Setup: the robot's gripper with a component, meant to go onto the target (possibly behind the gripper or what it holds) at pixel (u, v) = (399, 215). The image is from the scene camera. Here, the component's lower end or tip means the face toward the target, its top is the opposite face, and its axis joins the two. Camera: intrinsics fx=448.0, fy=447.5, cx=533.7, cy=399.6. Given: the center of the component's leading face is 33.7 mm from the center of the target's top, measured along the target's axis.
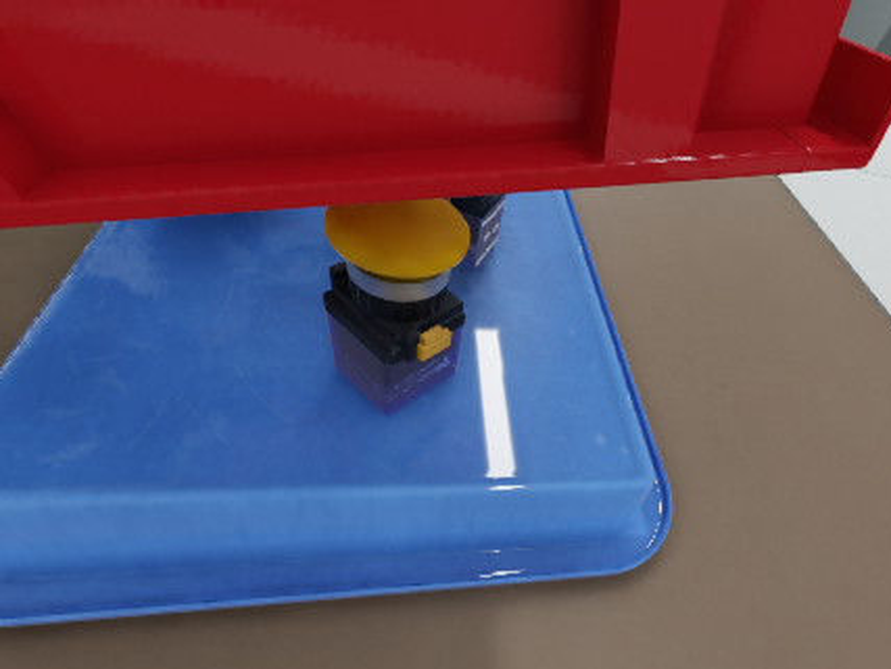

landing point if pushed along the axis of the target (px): x=410, y=220
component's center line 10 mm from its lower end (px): x=403, y=24

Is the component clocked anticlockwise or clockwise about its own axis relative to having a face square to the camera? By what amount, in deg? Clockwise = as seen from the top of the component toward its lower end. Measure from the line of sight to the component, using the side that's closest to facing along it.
4.8 degrees clockwise

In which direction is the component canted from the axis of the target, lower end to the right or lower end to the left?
right
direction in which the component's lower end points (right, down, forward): [0.00, 0.64, 0.77]
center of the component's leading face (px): x=414, y=83

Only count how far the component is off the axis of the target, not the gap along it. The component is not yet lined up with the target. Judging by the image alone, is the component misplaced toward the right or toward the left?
Toward the right

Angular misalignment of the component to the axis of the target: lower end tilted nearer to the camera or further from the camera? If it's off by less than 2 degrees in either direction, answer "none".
nearer

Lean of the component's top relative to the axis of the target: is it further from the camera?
yes

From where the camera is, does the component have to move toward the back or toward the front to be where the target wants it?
back

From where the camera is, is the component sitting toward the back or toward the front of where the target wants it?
front
